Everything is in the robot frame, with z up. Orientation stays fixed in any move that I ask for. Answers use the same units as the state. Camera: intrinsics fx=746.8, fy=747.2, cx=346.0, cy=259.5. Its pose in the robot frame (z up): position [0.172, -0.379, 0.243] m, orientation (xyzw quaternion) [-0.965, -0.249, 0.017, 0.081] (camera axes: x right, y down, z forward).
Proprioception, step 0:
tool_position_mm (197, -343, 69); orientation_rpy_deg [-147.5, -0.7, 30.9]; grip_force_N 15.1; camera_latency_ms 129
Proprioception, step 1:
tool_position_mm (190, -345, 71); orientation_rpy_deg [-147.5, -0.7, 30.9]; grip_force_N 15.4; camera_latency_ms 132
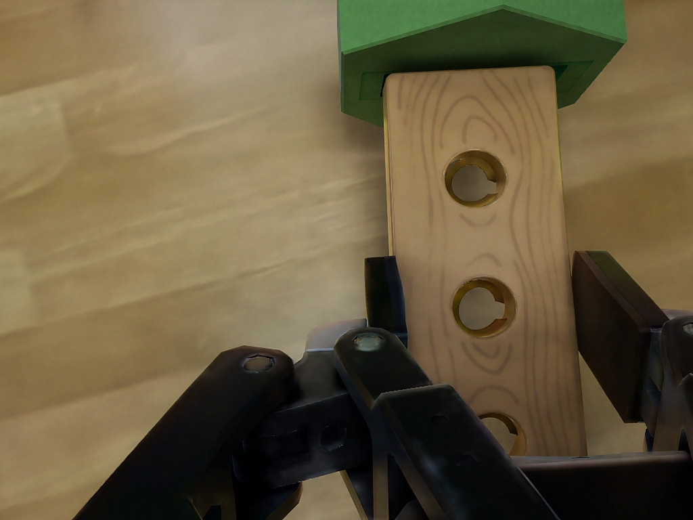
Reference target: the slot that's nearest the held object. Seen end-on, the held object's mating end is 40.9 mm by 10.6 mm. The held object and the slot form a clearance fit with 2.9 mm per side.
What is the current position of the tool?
(190, -345, 71)
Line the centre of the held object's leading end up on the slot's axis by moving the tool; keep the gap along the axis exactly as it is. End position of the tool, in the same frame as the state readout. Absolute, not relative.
(193, -343, 60)
